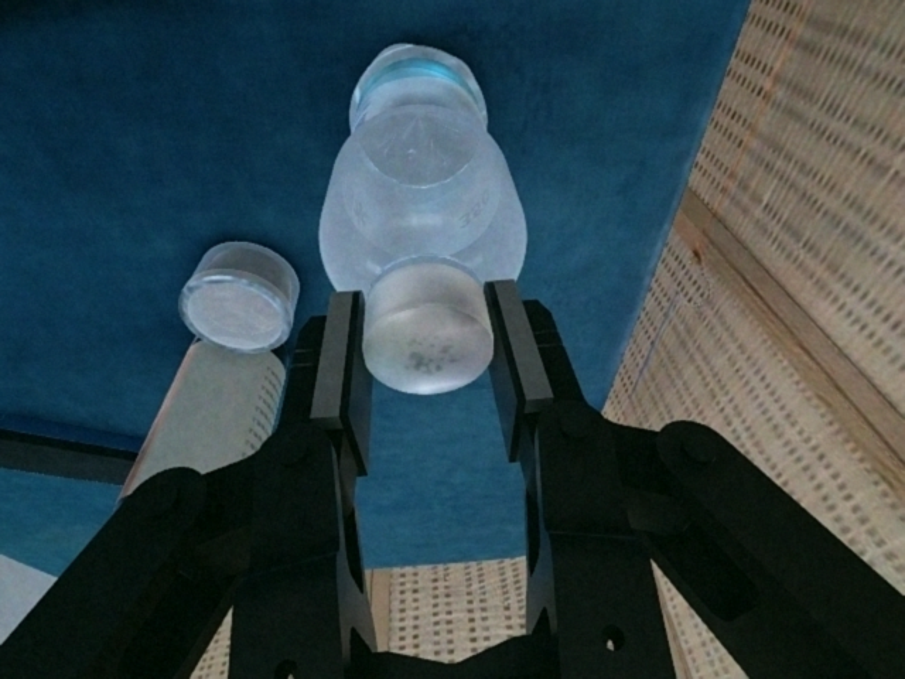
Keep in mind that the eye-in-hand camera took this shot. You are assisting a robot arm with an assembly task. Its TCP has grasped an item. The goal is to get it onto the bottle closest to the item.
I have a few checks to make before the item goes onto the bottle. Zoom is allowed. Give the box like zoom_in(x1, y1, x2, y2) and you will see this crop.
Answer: zoom_in(320, 190, 560, 430)
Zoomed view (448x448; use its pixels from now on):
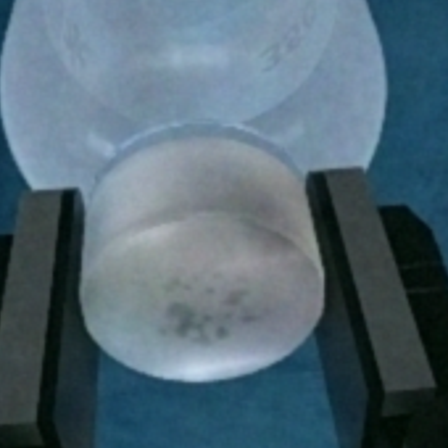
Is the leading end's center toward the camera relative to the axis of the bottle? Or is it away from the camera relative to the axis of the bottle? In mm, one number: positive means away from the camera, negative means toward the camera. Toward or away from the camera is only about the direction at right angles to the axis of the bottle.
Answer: -2.0
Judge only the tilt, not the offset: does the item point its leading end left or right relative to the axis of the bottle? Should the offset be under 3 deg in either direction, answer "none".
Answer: none
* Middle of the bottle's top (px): (200, 216)
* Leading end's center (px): (199, 227)
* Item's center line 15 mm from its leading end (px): (204, 310)
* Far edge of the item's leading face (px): (202, 302)
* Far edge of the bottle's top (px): (203, 293)
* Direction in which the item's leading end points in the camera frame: [-0.09, -0.72, 0.69]
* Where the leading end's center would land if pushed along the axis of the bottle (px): (198, 205)
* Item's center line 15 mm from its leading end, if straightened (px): (202, 309)
